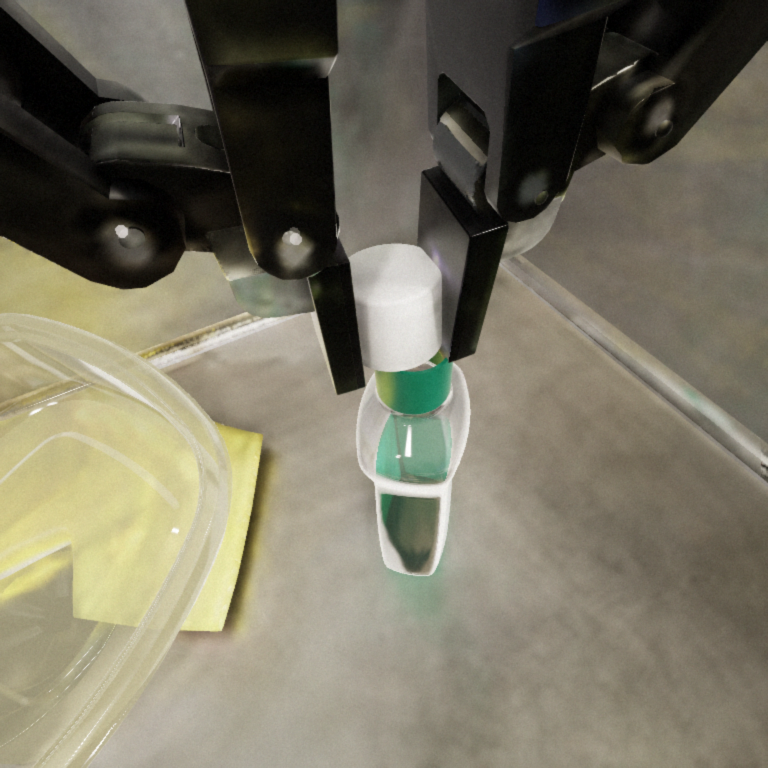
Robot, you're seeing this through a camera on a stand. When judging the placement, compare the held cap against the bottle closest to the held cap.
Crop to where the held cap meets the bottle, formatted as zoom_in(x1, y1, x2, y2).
zoom_in(280, 230, 510, 460)
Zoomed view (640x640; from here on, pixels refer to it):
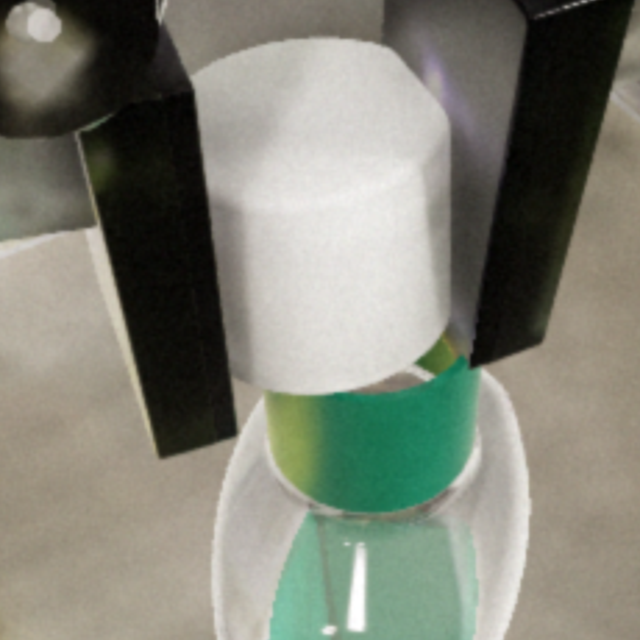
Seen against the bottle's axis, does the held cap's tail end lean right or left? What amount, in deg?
2 degrees left
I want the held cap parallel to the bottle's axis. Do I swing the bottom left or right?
Left
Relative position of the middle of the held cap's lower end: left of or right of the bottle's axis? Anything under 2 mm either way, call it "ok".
Left
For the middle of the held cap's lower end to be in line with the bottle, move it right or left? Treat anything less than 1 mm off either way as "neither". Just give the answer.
Right
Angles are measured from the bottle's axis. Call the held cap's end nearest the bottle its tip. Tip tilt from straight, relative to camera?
4° toward the camera.
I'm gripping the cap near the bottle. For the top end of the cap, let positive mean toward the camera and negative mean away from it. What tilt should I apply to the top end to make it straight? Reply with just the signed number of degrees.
4
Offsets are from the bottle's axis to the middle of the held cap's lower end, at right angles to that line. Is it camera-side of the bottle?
No.
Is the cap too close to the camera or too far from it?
Too far
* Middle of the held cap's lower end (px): [320, 300]
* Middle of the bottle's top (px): [369, 312]
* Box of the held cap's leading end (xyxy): [190, 218, 453, 395]
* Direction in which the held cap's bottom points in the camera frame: [0.11, 0.67, 0.73]
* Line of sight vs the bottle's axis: 44 degrees
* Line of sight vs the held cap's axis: 49 degrees
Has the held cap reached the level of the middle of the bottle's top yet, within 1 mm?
Yes
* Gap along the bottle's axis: 1.0 mm
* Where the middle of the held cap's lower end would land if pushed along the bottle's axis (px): [320, 308]
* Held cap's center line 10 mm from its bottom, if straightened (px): [314, 212]
